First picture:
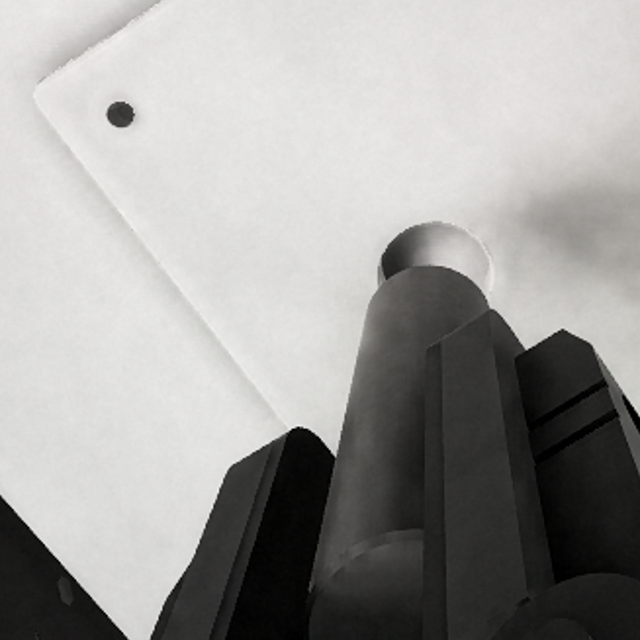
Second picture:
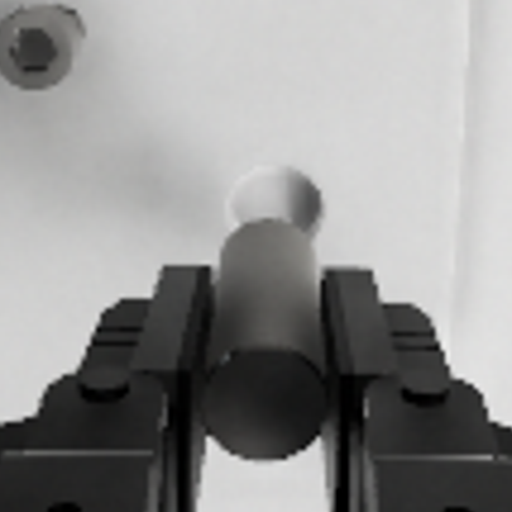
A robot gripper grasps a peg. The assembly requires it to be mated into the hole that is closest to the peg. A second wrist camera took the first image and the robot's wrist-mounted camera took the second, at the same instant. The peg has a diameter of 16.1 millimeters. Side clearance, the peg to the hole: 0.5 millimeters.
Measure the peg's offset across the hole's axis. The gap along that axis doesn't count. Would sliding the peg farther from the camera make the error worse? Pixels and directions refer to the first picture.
No
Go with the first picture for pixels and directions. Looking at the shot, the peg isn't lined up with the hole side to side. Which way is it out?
Left
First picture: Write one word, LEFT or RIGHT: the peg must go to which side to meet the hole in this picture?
RIGHT
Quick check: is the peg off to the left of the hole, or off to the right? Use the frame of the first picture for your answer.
It's off to the left.
